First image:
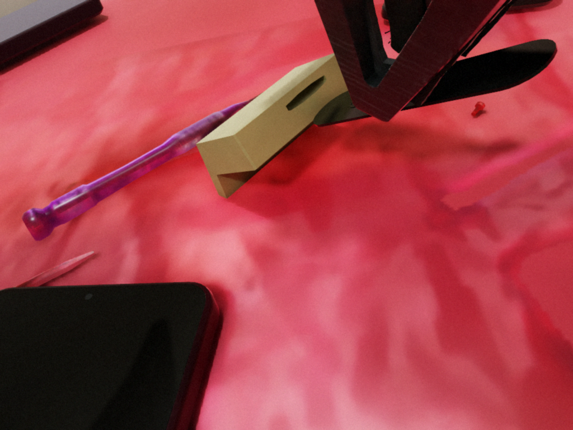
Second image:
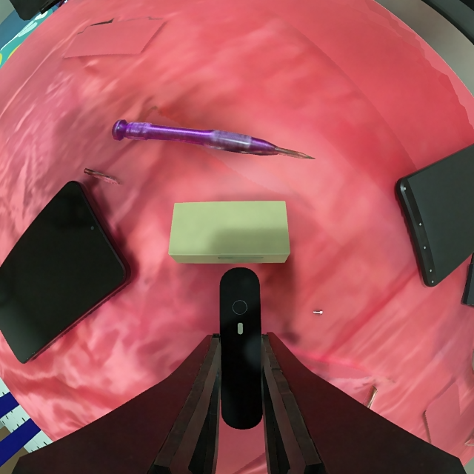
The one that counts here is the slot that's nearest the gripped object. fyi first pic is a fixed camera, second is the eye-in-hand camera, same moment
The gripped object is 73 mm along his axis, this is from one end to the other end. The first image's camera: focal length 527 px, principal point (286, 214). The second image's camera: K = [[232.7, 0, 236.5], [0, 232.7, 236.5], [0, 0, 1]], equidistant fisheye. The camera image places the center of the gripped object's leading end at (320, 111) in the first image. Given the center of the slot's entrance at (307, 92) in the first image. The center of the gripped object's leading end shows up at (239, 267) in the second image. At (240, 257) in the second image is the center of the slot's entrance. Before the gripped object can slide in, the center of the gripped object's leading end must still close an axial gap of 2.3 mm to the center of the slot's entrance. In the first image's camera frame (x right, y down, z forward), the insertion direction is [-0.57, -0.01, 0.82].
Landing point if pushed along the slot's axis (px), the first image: (316, 112)
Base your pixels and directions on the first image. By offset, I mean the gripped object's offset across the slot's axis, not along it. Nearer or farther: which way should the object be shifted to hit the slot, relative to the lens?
Nearer
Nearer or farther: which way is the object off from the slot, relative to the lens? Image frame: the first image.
Farther
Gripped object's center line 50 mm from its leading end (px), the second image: (241, 381)
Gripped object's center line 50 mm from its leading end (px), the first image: (456, 79)
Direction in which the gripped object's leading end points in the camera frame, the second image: [-0.02, -0.93, 0.37]
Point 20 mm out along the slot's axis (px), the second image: (240, 305)
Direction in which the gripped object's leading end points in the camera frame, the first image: [-0.59, -0.01, 0.81]
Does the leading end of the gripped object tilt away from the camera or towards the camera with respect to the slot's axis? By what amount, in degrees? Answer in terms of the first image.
Towards, 1°
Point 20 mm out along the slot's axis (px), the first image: (349, 80)
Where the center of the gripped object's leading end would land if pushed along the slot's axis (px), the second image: (239, 262)
